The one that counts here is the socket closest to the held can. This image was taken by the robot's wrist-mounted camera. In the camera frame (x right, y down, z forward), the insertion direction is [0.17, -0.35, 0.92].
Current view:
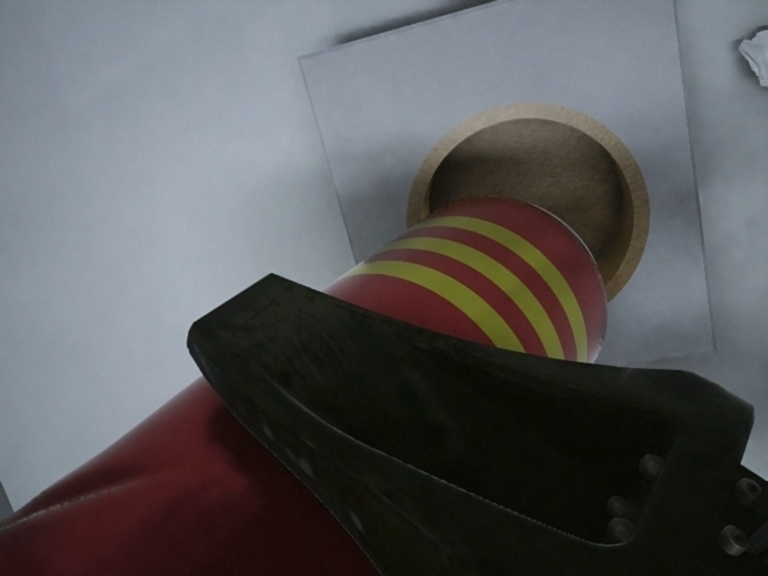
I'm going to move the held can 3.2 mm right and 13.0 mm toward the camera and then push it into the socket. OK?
Not yet. Tilt the held can's rear end 25° right and 7° toward the camera, pivoting on its leading end. Then make that move, and slide it straight in.
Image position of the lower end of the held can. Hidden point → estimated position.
[514, 283]
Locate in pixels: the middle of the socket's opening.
[524, 224]
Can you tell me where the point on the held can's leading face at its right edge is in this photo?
[606, 299]
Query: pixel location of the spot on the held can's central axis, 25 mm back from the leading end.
[471, 326]
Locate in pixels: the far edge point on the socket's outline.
[526, 320]
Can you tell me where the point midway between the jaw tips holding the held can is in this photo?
[211, 430]
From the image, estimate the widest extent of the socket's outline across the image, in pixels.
213
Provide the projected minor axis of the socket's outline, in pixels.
201
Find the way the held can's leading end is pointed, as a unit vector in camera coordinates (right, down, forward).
[0.55, -0.43, 0.71]
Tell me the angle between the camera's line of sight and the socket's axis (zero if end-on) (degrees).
16
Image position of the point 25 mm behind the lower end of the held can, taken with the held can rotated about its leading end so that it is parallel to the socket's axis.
[514, 320]
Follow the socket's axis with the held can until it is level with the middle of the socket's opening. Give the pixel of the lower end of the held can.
[514, 268]
